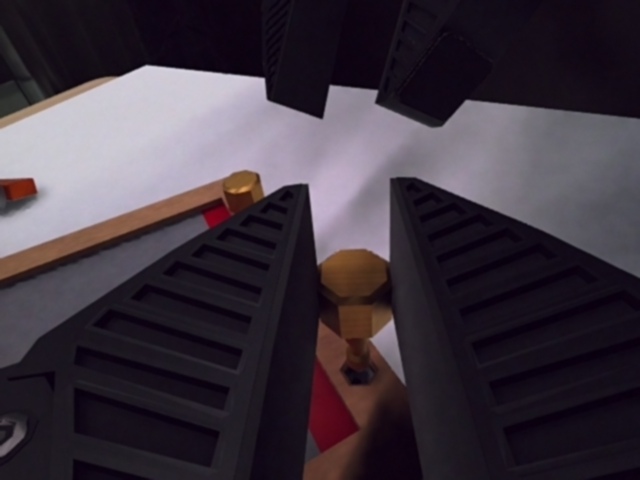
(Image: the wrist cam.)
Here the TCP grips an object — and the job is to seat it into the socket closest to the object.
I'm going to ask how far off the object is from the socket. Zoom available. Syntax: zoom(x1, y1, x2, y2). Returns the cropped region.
zoom(300, 290, 430, 420)
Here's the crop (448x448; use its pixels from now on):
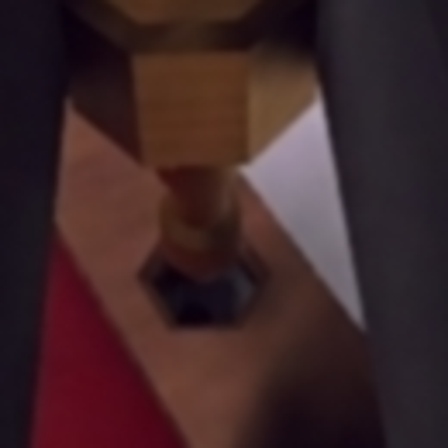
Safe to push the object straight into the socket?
Yes. It's lined up and straight, so push it straight in.
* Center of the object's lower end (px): (203,268)
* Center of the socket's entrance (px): (203,275)
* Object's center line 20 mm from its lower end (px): (194,108)
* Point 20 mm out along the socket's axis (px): (188,116)
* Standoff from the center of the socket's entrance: 0.9 mm
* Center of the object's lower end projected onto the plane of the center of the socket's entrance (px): (203,274)
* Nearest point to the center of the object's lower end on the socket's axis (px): (203,269)
